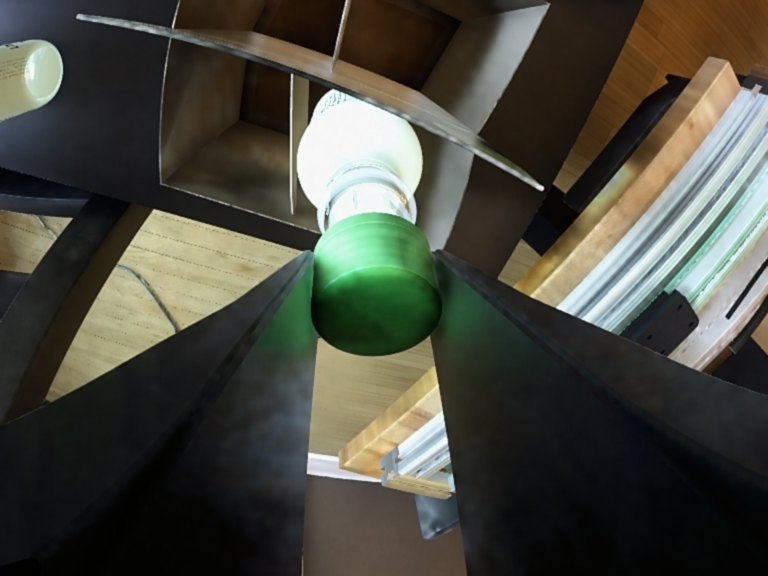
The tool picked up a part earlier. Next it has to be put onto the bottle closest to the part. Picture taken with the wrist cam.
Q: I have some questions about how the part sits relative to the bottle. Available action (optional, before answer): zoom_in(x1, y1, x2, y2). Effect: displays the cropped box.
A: zoom_in(280, 140, 480, 340)
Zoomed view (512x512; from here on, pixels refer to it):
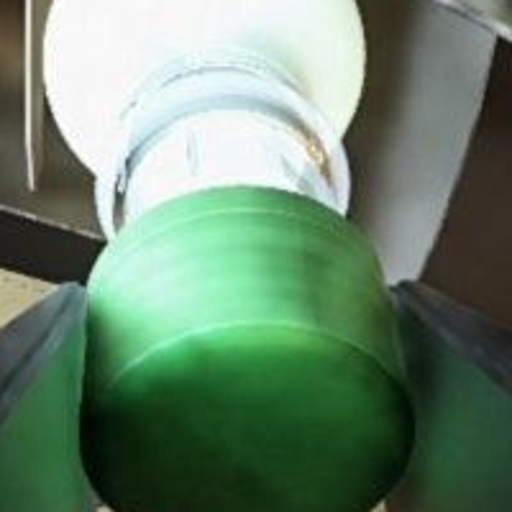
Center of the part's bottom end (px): (236, 312)
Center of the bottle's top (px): (235, 277)
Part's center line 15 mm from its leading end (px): (248, 441)
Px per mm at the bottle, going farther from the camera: 9.9
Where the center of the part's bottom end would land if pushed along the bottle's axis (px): (233, 284)
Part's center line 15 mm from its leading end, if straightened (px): (251, 417)

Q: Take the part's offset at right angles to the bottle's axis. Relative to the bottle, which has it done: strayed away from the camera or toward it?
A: away

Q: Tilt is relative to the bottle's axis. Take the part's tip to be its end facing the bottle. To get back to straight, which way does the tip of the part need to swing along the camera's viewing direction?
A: Away from the camera

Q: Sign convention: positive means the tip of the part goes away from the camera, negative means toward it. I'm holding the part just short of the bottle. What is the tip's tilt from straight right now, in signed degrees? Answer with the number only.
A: -9

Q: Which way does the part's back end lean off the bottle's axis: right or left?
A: Left
